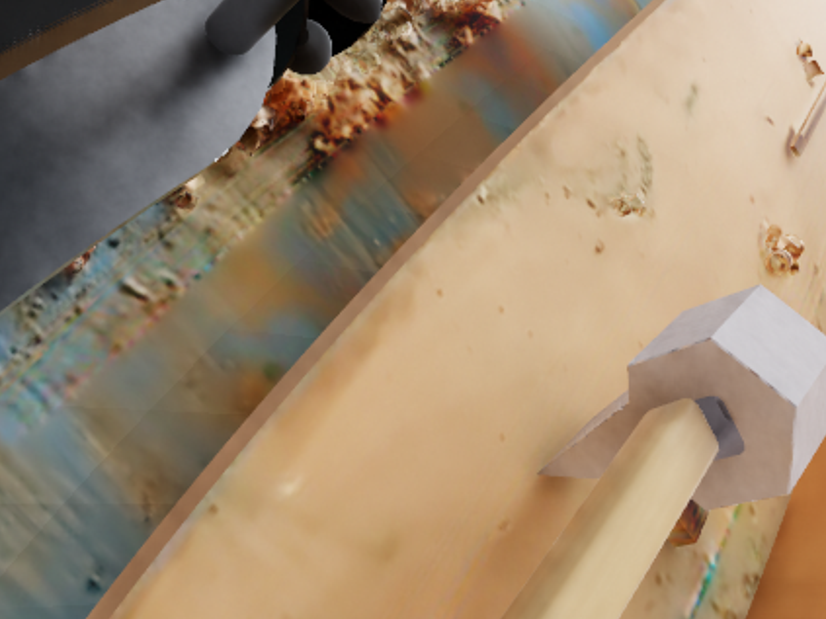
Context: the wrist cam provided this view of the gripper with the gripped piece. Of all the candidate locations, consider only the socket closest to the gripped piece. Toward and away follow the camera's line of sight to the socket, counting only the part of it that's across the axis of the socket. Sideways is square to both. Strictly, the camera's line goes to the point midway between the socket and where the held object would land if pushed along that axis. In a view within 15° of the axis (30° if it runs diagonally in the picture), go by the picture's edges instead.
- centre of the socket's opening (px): (708, 429)
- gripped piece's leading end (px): (684, 427)
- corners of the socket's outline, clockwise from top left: (667, 407), (719, 393), (749, 452), (697, 464)
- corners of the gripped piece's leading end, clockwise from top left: (647, 409), (694, 393), (722, 445), (675, 459)
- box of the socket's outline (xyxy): [667, 393, 749, 464]
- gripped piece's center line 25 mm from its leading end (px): (656, 471)
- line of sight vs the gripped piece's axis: 35°
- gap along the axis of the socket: 8.9 mm
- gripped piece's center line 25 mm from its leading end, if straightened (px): (646, 472)
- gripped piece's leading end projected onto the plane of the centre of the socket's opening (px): (697, 412)

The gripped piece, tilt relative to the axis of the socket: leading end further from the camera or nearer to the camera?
further

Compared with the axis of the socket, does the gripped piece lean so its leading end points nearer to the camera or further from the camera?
further

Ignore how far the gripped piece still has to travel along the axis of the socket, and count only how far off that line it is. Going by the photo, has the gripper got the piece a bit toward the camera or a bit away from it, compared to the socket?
A bit toward the camera, 2.5 mm.

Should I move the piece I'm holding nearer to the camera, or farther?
I should move it farther.
